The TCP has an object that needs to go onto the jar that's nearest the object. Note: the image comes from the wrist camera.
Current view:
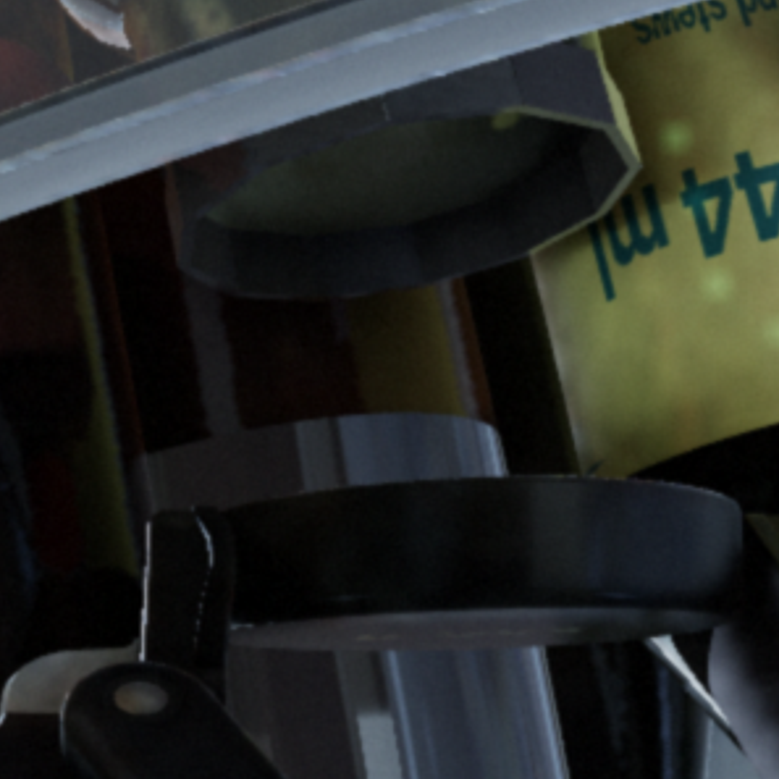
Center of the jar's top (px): (409, 217)
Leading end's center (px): (469, 522)
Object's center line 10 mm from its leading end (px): (472, 614)
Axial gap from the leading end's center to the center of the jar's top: 34 mm
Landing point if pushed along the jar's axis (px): (409, 234)
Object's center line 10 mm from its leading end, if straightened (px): (486, 612)
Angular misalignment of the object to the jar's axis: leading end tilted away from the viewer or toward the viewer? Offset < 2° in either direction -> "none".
none
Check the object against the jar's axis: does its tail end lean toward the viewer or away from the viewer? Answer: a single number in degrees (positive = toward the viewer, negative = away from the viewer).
-1
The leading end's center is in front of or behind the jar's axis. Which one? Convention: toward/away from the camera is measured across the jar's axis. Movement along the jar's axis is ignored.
Behind
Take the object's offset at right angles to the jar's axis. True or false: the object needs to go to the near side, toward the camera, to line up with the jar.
True
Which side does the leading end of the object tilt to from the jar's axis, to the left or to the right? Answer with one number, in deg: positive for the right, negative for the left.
9
